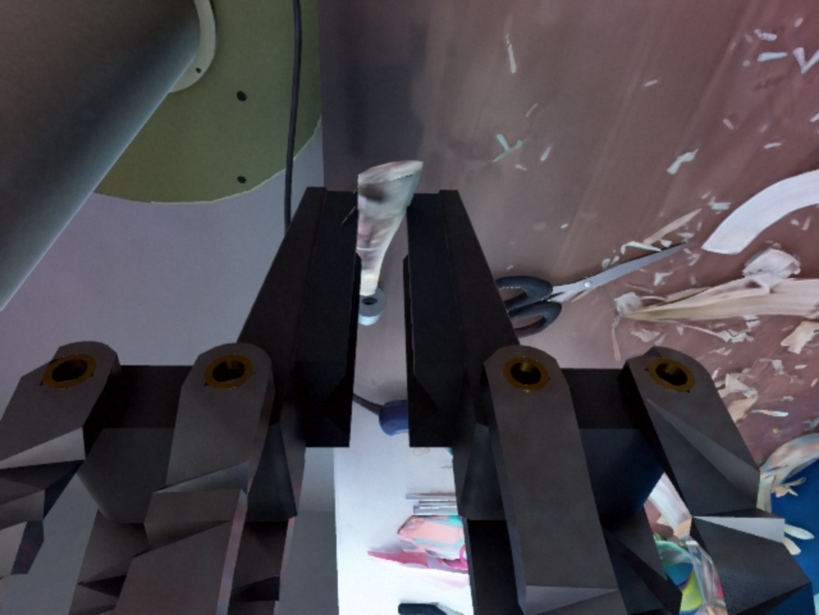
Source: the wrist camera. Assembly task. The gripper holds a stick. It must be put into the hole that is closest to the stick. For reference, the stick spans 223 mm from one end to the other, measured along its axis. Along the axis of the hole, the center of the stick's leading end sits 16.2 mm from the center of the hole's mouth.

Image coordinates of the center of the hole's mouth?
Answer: (369, 301)
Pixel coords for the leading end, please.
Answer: (366, 292)
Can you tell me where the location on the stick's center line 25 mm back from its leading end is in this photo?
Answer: (367, 288)
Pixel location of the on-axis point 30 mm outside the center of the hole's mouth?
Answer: (371, 293)
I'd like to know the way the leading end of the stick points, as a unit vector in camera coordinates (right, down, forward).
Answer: [-0.10, 0.06, 0.99]
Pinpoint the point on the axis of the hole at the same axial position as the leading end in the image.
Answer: (370, 297)
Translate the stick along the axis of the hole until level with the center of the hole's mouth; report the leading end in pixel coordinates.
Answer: (366, 296)
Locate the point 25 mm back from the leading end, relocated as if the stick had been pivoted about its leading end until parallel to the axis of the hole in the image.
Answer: (368, 285)
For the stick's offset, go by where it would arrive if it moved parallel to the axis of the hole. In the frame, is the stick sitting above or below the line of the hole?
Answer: Above
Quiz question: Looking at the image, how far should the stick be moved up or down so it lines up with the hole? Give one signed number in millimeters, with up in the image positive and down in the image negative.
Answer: -2.8 mm
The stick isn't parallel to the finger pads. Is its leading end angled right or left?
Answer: Left
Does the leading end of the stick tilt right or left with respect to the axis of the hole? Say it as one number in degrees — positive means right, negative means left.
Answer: 1
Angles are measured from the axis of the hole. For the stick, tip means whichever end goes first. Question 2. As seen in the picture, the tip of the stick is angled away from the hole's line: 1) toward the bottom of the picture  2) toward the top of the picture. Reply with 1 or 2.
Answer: 2
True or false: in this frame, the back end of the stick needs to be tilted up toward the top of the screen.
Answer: True
